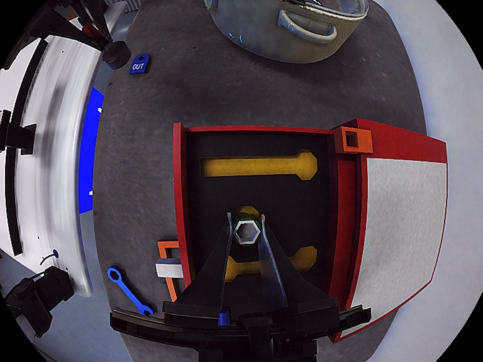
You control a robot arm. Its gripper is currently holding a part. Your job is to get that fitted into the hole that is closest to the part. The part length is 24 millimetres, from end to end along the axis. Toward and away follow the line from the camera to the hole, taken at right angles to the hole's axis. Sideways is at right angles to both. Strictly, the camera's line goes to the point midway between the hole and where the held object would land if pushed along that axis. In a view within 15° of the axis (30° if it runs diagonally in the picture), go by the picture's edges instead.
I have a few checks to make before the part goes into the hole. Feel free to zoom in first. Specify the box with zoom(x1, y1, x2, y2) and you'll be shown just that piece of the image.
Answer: zoom(200, 180, 300, 280)
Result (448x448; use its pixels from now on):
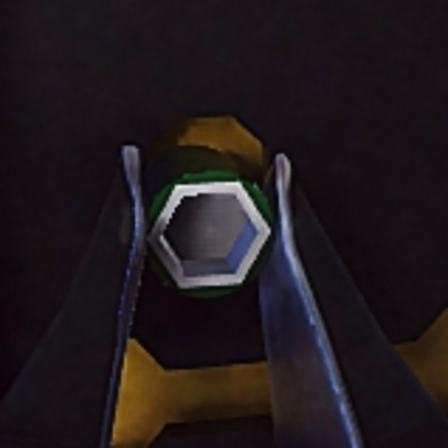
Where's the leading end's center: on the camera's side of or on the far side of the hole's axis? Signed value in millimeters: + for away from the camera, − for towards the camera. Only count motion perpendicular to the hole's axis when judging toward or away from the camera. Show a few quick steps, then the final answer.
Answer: Leading end at (190, 201), hole at (206, 179)
Gap along the axis ≈ 0.7 mm
Pushed straight in, it lands at (190, 200)
Its miss has a component of 10.0 px away from the camera
Scale that way ≈ 5.02 px/mm
Offset = 10.0 / 5.02 = 2.0 mm
Answer: 2.0
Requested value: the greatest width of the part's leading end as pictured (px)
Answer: 116 px
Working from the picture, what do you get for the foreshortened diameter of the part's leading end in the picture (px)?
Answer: 110 px
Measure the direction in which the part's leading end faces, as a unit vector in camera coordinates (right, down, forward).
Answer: [-0.12, 0.00, 0.99]
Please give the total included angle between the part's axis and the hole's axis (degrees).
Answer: 1°
